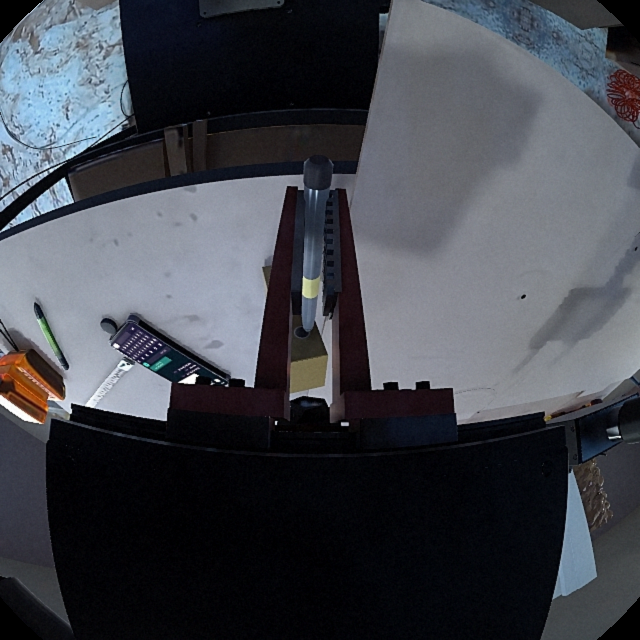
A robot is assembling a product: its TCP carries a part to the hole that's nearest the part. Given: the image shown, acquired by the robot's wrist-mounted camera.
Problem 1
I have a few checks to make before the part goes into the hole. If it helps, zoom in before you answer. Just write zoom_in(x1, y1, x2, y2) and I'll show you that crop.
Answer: zoom_in(270, 270, 370, 370)
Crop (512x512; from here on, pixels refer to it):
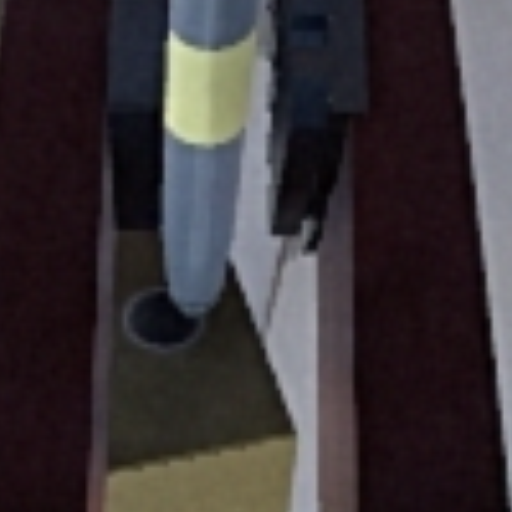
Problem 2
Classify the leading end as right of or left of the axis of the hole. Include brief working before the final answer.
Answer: Leading end at (193, 312), hole at (164, 318)
Gap along the axis ≈ 1.3 mm
Pushed straight in, it lands at (193, 318)
Its miss has a component of 29.2 px right
Scale that way ≈ 7.58 px/mm
Offset = 29.2 / 7.58 = 3.9 mm
Answer: right
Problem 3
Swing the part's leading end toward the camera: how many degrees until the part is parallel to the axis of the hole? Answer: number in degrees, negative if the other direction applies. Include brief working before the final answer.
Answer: Leading end at (193, 312)
50 mm back along its center line: (204, 115)
If it were straight, that would be at (202, 9)
The difference has a component of 89.3 px toward the camera
At about 6.11 px/mm, that's 89.3 / 6.11 = 14.6 mm
Its rear end leans asin(14.6 / 50) = 17° that way, so its leading end points away from the camera
Answer: 17
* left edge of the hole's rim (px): (128, 317)
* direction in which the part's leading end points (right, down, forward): [-0.06, 0.43, 0.90]
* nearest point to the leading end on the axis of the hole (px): (164, 312)
